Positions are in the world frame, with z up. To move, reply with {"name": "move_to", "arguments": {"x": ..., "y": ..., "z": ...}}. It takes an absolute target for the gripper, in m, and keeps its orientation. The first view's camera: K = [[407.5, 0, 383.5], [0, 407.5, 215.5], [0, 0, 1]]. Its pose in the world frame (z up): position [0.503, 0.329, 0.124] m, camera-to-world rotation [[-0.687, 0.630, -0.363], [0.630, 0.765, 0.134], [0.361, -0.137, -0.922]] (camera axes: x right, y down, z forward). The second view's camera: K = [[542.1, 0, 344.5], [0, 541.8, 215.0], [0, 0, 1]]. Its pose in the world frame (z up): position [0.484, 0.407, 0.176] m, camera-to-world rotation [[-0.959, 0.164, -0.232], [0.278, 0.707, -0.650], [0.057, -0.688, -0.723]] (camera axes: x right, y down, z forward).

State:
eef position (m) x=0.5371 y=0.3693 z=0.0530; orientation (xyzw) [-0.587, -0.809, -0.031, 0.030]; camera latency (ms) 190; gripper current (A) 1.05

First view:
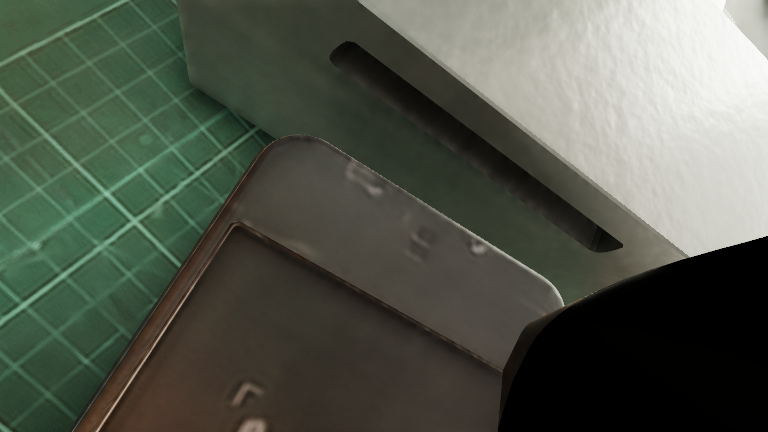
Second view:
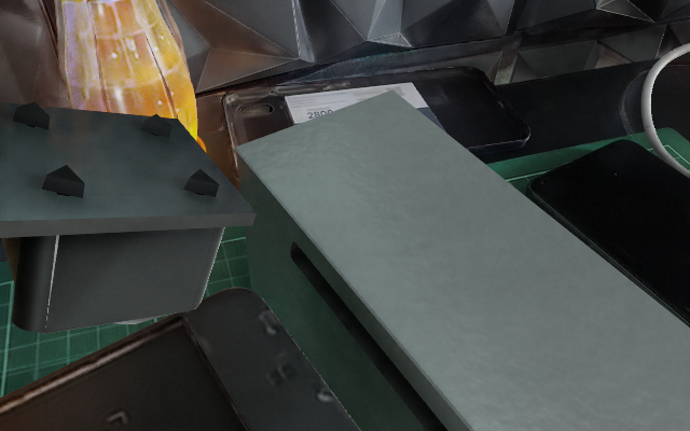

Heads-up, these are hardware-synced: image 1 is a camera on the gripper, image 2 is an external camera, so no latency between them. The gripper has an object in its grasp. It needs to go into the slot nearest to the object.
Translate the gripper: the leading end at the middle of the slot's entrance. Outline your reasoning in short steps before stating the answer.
Now at x=0.5371 y=0.3693 z=0.0530
Move by x=-0.0128 y=-0.0013 z=0.0049
x: 0.5371 - 0.0128 = 0.5243
y: 0.3693 - 0.0013 = 0.3680
z: 0.0530 + 0.0049 = 0.0579
=> {"name": "move_to", "arguments": {"x": 0.5243, "y": 0.3680, "z": 0.0579}}
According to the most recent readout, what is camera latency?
190 ms
